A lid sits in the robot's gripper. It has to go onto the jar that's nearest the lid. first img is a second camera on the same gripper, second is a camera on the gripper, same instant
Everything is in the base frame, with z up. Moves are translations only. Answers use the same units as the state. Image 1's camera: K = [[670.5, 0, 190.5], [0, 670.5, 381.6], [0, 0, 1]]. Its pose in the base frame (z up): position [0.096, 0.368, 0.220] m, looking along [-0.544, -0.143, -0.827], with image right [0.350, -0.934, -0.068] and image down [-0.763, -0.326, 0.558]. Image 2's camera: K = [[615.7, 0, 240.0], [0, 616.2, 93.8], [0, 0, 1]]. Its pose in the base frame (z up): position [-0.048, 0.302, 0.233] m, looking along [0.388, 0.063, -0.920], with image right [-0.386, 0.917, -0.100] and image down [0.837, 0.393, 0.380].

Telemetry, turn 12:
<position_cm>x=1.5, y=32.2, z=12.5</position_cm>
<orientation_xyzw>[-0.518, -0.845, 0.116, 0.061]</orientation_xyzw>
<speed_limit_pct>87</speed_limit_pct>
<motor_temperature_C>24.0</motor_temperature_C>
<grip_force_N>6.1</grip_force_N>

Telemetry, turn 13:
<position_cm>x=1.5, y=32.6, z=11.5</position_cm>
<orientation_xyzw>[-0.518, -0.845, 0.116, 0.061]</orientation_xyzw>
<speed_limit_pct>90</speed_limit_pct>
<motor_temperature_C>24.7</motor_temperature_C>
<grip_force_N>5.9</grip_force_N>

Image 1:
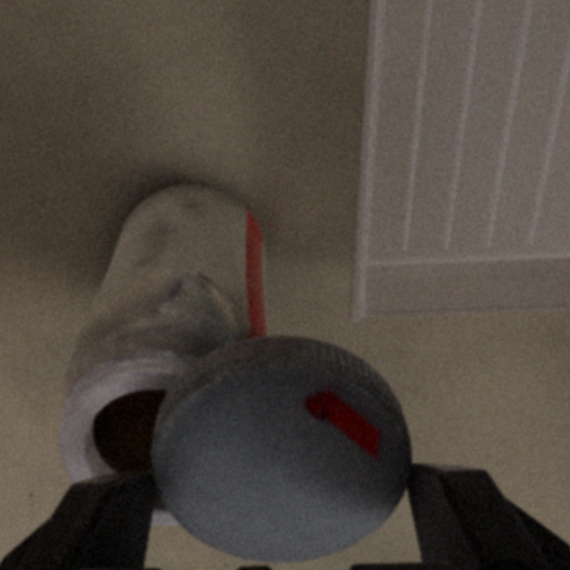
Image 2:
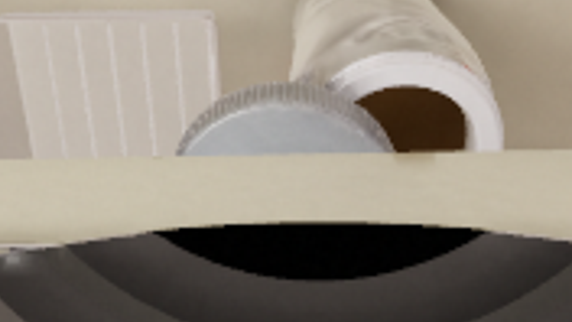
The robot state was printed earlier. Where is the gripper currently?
x=1.5, y=32.6, z=11.5

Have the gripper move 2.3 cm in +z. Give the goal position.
x=1.5, y=32.6, z=13.8

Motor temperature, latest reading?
24.7 C

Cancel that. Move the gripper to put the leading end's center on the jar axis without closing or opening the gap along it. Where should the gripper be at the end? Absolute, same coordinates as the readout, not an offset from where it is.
x=-0.1, y=34.7, z=11.5
